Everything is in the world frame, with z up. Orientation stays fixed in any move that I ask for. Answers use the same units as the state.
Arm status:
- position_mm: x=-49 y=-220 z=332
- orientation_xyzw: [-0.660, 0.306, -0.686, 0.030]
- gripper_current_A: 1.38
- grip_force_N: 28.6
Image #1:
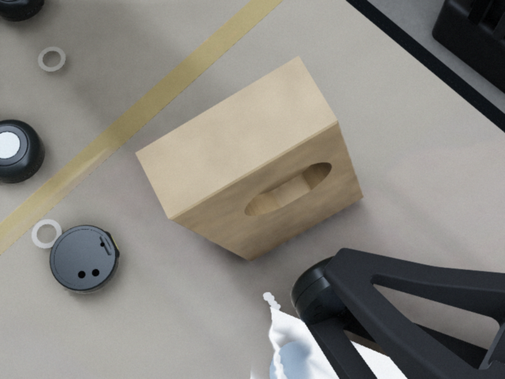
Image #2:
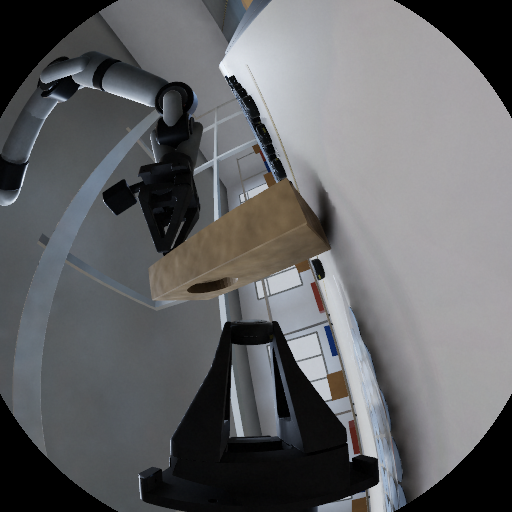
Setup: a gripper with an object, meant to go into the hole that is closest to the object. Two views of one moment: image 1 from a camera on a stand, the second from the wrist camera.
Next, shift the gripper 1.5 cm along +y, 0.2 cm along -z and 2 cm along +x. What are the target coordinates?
x=-29 y=-205 z=330
